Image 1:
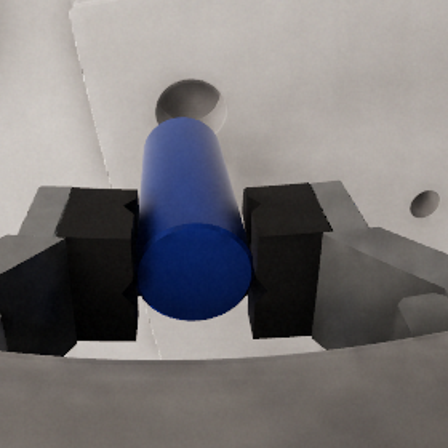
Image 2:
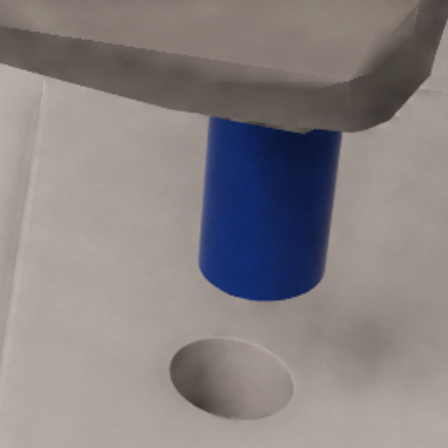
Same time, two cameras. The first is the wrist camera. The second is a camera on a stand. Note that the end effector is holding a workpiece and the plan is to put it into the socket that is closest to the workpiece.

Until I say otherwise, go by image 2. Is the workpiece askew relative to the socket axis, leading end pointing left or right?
right
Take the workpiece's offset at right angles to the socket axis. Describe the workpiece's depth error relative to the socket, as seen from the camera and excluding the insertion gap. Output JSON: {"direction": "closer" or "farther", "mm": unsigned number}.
{"direction": "closer", "mm": 2.9}
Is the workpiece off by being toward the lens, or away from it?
Toward the lens, 2.9 mm.
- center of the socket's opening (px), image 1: (191, 112)
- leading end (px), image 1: (182, 153)
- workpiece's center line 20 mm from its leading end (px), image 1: (186, 191)
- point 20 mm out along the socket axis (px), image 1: (195, 149)
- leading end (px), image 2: (261, 266)
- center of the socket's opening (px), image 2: (232, 376)
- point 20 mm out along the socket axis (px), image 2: (261, 258)
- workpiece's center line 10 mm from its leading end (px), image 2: (267, 199)
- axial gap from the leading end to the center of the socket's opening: 21.0 mm
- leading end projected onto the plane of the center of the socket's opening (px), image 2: (230, 390)
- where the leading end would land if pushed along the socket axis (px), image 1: (179, 113)
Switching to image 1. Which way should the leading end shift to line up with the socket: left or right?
right
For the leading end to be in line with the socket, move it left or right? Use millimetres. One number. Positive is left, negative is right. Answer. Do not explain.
-2.9
